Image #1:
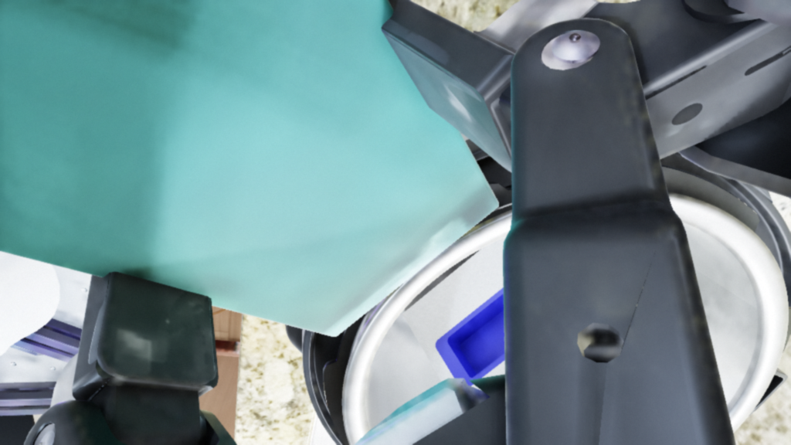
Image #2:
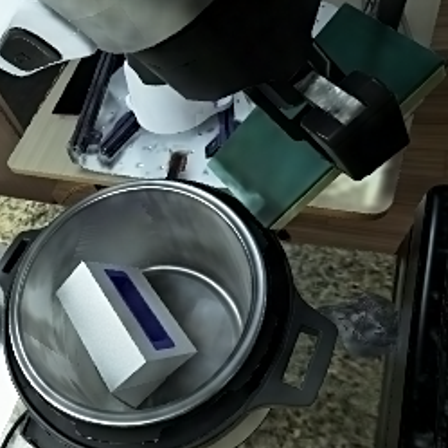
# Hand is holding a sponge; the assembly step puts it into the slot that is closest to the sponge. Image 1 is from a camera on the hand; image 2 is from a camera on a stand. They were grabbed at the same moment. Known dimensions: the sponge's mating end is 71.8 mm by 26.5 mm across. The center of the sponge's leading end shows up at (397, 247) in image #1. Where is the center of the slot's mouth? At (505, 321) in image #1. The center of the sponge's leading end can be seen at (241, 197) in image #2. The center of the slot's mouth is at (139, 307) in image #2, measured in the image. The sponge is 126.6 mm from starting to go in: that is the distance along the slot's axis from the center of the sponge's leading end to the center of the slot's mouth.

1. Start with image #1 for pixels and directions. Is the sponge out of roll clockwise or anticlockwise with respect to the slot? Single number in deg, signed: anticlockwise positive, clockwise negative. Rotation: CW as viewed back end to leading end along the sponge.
-1

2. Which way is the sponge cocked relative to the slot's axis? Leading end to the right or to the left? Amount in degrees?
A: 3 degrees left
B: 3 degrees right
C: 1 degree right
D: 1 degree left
A

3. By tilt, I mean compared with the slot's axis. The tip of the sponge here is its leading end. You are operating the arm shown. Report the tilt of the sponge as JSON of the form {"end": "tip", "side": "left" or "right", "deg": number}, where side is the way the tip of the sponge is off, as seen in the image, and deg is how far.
{"end": "tip", "side": "left", "deg": 3}

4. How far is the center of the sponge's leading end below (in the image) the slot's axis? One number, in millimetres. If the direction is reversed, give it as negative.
2.9

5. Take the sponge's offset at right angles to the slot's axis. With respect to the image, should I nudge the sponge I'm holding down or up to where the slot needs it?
up

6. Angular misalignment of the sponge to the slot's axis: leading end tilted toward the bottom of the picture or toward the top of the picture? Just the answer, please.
up

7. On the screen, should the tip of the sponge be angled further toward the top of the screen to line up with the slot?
No

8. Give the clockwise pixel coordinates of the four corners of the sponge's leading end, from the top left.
(308, 281), (456, 159), (501, 206), (335, 339)

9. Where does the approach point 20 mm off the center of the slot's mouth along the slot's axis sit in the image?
(495, 312)

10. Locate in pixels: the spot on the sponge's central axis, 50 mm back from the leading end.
(311, 180)

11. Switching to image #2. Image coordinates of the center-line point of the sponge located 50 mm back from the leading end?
(293, 143)

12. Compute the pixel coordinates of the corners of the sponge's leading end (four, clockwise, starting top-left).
(205, 164), (220, 171), (279, 232), (265, 228)

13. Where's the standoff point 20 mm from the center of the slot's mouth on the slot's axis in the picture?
(153, 292)

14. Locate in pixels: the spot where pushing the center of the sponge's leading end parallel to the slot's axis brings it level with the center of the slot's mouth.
(135, 302)

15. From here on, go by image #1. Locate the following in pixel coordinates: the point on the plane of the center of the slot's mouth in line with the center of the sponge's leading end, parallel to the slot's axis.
(499, 326)
